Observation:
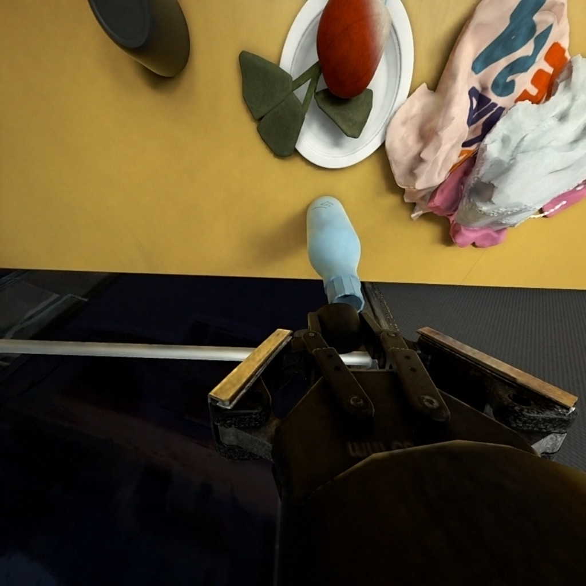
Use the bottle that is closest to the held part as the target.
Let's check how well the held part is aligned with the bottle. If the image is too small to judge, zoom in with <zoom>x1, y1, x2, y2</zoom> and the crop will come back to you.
<zoom>270, 260, 380, 370</zoom>
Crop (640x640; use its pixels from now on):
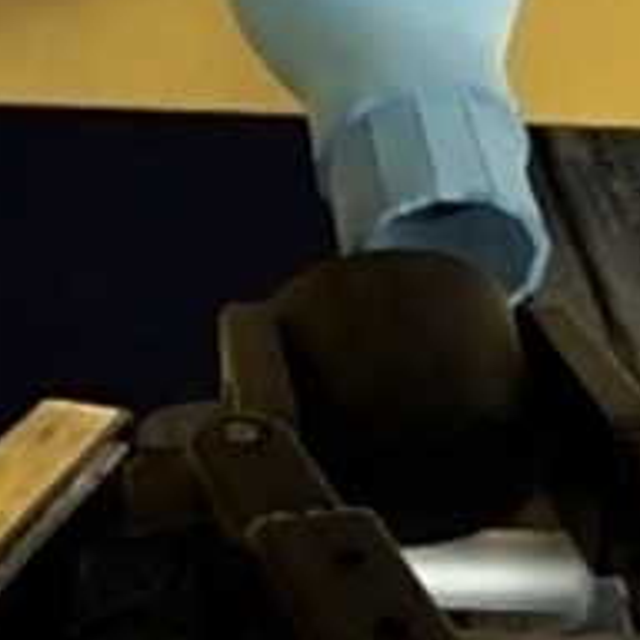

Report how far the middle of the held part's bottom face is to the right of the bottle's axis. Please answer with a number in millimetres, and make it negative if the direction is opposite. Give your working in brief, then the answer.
Leading end at [382, 329], bottle at [446, 265]
Gap along the axis ≈ 13.0 mm
Pushed straight on, it lands at [371, 269]
Its miss has a component of 74.6 px to the left
Scale that way ≈ 6.41 px/mm
Offset = 74.6 / 6.41 = 11.6 mm
Answer: -11.6

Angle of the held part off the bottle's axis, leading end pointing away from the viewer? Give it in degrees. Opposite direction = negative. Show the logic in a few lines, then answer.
Leading end at [382, 329]
20 mm back along its center line: [402, 442]
If it were straight, that would be at [402, 436]
The difference has a component of 6.3 px away from the viewer
At about 4.42 px/mm, that's 6.3 / 4.42 = 1.4 mm
Its tail end leans asin(1.4 / 20) = 4° that way, so its leading end points toward the viewer
Answer: -4
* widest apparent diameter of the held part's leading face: 253 px
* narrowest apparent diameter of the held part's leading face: 151 px
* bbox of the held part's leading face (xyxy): [259, 247, 510, 400]
